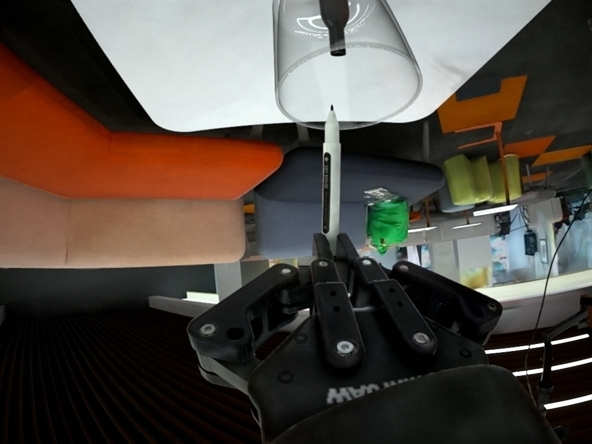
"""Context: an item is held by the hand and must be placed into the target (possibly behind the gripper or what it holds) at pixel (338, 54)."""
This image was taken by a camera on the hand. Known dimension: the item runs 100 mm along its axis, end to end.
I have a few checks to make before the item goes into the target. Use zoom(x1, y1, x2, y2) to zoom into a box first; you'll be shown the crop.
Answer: zoom(270, 40, 400, 170)
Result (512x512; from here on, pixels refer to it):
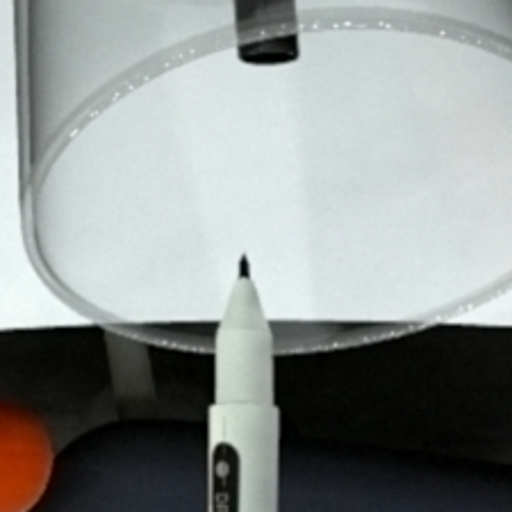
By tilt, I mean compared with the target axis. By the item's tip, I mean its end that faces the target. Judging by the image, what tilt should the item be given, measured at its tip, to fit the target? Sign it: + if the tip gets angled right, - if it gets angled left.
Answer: -3°
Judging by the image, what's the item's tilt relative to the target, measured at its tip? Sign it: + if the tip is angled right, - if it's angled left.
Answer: 3°
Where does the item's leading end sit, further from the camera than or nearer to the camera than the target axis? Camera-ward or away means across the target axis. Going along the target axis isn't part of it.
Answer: Nearer
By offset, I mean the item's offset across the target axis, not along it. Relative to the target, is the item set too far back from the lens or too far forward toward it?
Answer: Too far forward toward the lens, 6.2 mm.
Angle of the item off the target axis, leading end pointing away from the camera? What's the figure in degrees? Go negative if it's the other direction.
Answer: +12
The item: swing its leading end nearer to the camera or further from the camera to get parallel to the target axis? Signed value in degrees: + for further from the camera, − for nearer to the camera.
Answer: -12
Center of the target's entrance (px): (269,58)
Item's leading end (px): (243,251)
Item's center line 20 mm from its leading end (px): (244,371)
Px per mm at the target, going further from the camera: 1.4
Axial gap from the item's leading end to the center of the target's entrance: 33.8 mm
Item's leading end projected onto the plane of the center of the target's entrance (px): (229,51)
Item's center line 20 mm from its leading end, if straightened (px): (250,373)
